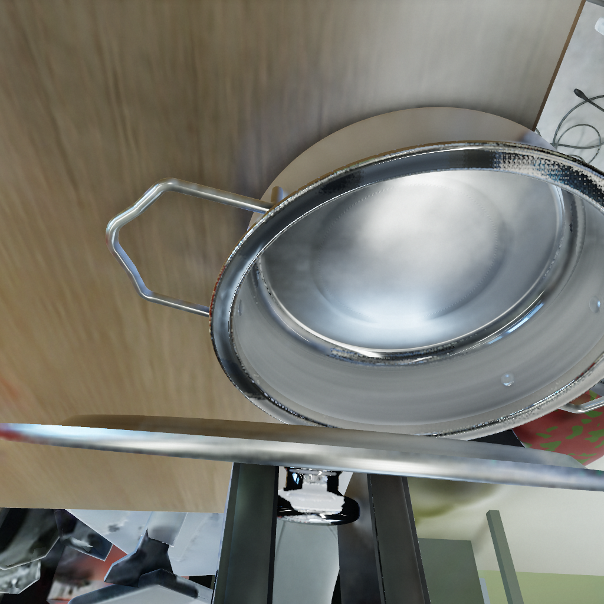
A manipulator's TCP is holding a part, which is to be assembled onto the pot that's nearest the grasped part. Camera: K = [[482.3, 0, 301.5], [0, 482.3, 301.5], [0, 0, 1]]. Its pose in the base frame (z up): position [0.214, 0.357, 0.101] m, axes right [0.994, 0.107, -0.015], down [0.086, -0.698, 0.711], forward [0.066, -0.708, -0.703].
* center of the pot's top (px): (423, 344)
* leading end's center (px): (314, 441)
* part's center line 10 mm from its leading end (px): (310, 501)
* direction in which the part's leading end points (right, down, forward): [0.08, -0.95, 0.31]
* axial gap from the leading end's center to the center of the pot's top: 29.8 mm
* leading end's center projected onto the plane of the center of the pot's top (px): (314, 318)

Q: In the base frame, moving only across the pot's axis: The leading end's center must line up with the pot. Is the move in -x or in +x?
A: +x

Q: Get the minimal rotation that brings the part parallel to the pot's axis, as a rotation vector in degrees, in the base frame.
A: [-27, 1, 0]

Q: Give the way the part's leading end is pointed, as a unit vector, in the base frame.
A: [0.02, 0.45, -0.89]

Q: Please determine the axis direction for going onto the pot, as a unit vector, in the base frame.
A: [0.00, 0.00, -1.00]

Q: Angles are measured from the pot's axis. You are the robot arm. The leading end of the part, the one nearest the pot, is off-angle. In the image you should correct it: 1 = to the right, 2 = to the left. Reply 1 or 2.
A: 2

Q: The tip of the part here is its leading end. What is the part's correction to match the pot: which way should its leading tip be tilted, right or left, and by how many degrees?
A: Left, 8 degrees

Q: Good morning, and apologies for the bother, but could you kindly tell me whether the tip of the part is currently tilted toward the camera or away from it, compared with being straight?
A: Toward

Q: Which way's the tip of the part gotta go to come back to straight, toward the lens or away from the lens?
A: Away

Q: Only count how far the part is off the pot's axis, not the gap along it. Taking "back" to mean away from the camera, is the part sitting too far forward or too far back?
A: too far forward

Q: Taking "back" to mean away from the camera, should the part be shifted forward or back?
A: back
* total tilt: 27°
